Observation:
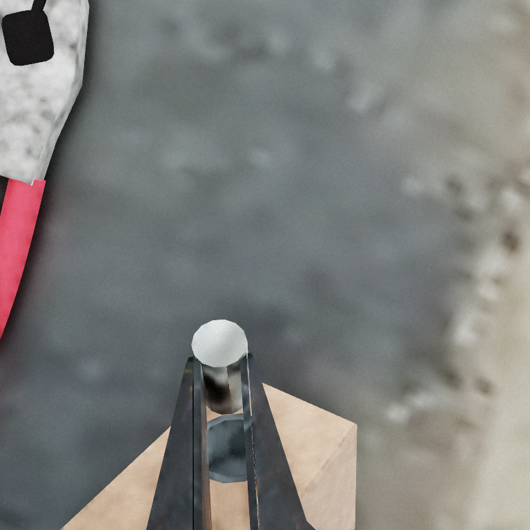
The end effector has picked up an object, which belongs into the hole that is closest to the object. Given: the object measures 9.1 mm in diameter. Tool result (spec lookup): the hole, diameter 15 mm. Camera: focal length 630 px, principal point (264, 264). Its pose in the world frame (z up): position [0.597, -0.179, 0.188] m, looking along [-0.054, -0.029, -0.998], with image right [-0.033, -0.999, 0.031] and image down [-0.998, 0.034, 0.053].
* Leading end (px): (226, 392)
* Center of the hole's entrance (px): (233, 446)
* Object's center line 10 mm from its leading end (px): (222, 365)
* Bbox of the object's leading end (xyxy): [202, 371, 250, 414]
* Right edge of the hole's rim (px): (269, 440)
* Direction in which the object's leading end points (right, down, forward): [0.02, 0.62, 0.79]
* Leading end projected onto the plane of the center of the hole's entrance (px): (234, 454)
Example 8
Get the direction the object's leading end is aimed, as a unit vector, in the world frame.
[-0.66, -0.02, -0.75]
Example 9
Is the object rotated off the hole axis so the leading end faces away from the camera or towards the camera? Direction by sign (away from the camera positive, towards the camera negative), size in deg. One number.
20
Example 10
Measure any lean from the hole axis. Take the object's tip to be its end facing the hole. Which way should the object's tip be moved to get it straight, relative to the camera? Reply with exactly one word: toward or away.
toward
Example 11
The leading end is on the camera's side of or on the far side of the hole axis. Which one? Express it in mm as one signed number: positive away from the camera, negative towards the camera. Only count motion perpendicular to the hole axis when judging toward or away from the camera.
-2
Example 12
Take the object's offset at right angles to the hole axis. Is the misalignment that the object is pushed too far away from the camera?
No
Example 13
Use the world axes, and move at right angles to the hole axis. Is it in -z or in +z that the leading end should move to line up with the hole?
-z
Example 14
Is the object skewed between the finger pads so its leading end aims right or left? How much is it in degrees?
1 degree right
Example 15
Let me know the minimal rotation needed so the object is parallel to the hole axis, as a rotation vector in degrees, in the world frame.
[-2, 20, 1]
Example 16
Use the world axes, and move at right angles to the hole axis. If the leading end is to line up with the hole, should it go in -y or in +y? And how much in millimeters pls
0 mm
